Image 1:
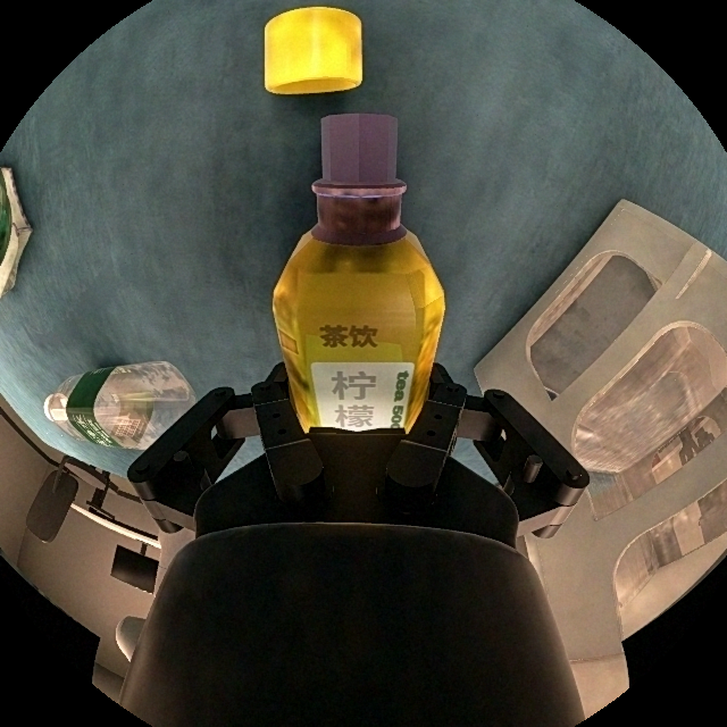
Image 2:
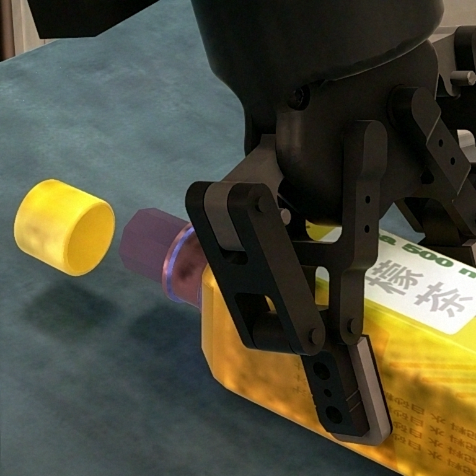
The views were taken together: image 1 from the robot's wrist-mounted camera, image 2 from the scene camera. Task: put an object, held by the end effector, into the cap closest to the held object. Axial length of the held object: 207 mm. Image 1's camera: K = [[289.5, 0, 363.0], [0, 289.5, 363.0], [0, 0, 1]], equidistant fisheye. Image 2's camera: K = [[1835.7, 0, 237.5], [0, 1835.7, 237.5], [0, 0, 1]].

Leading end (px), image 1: x=359, y=116
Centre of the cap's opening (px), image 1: x=313, y=86
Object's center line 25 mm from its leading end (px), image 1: x=359, y=186
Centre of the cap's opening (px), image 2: x=90, y=239
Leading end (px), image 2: x=139, y=237
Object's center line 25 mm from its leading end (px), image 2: x=193, y=261
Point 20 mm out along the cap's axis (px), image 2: x=133, y=259
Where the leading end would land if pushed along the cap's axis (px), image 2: x=115, y=226
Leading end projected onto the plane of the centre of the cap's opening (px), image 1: x=359, y=85

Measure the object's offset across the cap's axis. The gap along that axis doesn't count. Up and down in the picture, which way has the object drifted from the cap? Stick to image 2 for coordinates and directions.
Up

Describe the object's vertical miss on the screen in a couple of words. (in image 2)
Too far up

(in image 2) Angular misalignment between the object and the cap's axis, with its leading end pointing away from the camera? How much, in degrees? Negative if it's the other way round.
+0.9

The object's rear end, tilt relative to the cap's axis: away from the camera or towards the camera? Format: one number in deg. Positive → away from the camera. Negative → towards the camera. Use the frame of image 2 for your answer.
-0.9

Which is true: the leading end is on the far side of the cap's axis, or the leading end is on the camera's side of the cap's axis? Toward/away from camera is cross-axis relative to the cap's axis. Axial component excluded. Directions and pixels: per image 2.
Far side

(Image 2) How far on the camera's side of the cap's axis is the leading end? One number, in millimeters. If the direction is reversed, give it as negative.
-12

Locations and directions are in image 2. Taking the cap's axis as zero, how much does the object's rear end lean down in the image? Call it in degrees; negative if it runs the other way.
-0.6
